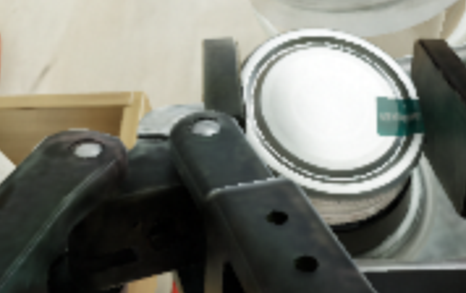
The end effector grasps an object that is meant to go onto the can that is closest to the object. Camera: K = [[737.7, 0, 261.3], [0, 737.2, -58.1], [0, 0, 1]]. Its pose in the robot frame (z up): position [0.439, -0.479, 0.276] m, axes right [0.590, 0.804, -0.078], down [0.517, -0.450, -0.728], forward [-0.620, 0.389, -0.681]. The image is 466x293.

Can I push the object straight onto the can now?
No. Tilt the object's tail end 12 degrees left, pivoting on its bottom. Shift the object 3 mm right. Then push it straight on.
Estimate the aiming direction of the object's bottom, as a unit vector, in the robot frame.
[-0.14, -0.16, -0.98]
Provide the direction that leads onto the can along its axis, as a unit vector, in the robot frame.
[0.00, 0.00, -1.00]
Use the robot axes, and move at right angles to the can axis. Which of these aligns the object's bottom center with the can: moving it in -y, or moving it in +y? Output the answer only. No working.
+y
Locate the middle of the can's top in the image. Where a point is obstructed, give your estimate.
(332, 155)
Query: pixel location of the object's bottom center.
(318, 135)
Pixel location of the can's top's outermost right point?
(414, 154)
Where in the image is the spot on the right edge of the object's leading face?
(410, 145)
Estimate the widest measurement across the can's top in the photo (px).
163 px
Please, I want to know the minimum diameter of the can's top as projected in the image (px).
144 px
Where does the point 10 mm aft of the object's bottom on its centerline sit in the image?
(327, 111)
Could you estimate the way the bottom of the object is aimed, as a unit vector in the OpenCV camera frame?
[-0.14, 0.71, 0.69]
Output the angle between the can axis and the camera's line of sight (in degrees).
31 degrees
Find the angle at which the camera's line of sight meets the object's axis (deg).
33 degrees
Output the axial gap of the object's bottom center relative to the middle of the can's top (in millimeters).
10 mm
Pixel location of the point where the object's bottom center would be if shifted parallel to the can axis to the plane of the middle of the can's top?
(319, 157)
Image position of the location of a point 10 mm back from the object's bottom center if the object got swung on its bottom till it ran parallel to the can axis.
(317, 110)
